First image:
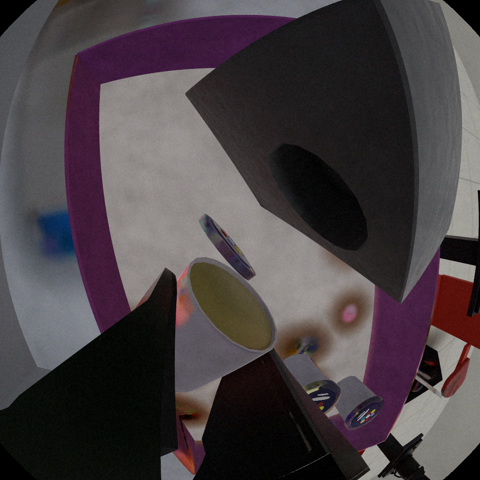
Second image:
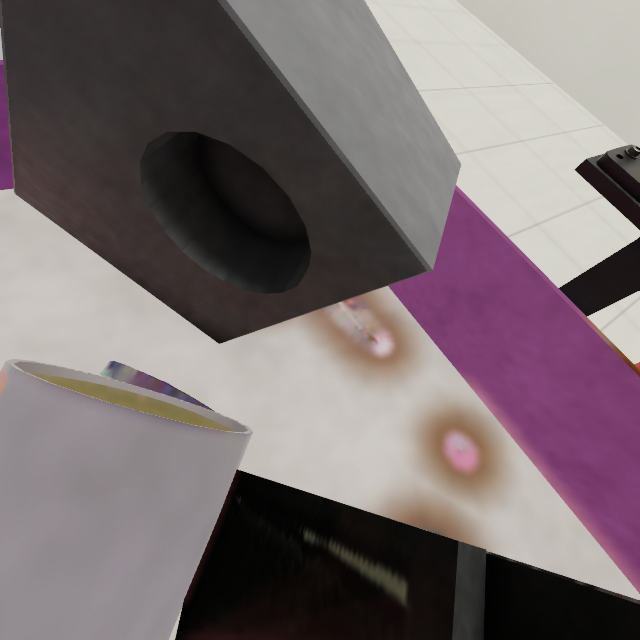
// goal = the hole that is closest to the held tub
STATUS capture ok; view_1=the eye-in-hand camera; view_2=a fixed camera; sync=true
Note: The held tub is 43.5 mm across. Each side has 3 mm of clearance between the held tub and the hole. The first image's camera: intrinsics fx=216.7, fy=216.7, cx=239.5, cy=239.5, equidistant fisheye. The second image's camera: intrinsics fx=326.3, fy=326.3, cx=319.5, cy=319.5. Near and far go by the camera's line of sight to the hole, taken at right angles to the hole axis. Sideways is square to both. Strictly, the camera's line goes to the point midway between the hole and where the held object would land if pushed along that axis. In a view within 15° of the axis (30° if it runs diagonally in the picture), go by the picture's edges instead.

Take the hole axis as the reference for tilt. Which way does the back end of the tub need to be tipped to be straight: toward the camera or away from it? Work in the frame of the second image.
The back end needs to be tipped toward the camera.
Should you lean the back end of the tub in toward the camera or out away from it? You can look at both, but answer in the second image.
toward
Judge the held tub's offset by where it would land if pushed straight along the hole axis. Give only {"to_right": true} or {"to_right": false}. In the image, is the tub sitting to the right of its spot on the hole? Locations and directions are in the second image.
{"to_right": true}
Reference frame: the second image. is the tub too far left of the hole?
no
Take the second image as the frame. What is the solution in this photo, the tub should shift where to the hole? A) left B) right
A
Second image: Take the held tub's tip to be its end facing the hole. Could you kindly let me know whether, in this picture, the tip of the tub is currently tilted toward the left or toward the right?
The tip is tilted toward the left.
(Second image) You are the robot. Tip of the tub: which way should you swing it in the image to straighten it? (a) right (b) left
a
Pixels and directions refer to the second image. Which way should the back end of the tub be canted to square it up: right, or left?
It should be canted left.
